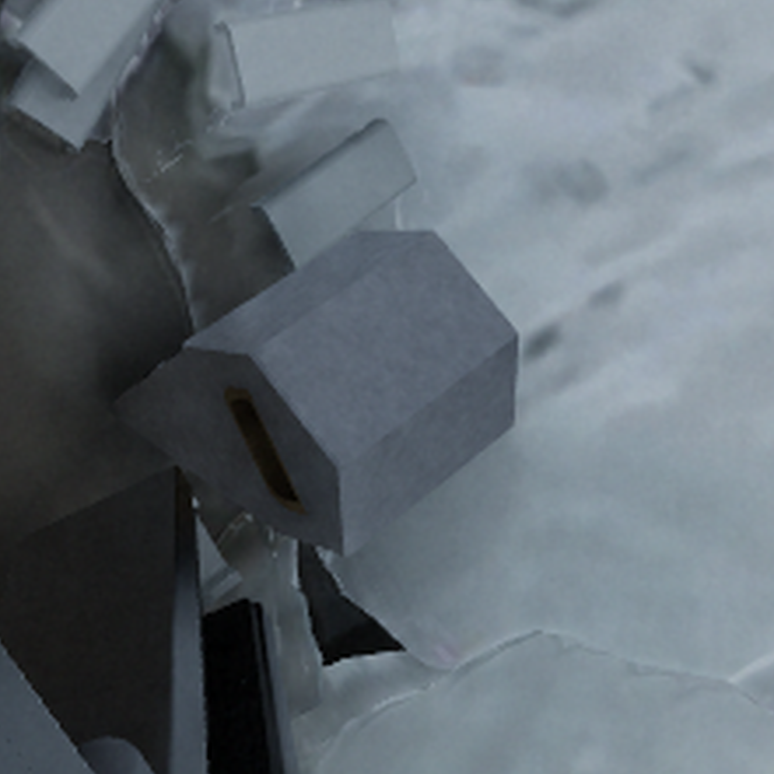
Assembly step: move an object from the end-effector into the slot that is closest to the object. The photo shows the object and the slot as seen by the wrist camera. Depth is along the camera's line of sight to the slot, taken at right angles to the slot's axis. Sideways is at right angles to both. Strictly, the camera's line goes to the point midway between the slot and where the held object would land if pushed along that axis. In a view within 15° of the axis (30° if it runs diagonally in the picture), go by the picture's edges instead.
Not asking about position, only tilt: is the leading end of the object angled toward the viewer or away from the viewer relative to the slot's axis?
Toward
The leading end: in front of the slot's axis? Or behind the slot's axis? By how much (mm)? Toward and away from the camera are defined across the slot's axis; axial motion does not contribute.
Behind, 4.7 mm
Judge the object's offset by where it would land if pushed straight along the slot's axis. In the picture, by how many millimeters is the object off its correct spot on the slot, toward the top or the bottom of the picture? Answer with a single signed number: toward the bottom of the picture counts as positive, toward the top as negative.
+5.3 mm
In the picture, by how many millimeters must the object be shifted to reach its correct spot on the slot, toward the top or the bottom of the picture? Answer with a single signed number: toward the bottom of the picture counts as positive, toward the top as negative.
-5.3 mm
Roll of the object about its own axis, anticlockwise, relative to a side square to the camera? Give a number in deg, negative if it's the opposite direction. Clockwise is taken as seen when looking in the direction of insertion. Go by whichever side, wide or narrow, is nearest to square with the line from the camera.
-26
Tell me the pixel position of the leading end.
[210, 534]
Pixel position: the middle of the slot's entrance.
[262, 450]
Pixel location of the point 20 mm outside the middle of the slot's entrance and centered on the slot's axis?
[143, 532]
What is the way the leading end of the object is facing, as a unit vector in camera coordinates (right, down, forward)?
[0.78, -0.51, 0.37]
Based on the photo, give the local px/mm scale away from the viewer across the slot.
2.8
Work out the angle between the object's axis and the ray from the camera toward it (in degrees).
76°
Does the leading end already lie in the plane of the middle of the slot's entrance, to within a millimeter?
No
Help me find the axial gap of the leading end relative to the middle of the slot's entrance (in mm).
11.3 mm
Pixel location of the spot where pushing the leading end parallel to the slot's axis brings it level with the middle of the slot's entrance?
[274, 489]
